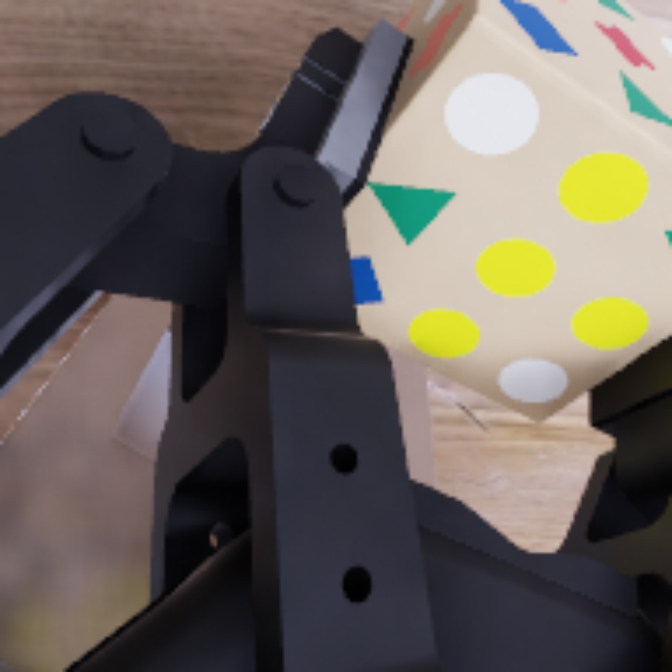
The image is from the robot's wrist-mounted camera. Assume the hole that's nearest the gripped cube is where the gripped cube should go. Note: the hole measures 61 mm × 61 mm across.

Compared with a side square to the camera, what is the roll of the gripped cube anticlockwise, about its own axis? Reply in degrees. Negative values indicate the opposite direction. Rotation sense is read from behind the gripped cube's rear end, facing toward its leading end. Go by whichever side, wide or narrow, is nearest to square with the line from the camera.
23
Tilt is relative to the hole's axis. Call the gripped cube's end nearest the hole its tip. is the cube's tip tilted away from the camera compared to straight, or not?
yes
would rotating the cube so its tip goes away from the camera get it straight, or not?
no
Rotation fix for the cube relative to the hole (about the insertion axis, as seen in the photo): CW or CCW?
CW
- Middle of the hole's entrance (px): (284, 406)
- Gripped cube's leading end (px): (427, 253)
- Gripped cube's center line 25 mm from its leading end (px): (502, 174)
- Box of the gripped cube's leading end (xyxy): [265, 112, 539, 427]
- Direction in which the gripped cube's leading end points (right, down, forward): [-0.56, 0.63, 0.54]
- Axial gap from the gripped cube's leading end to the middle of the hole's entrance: 48.4 mm
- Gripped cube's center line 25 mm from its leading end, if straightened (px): (509, 163)
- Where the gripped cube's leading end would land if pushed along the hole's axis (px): (287, 406)
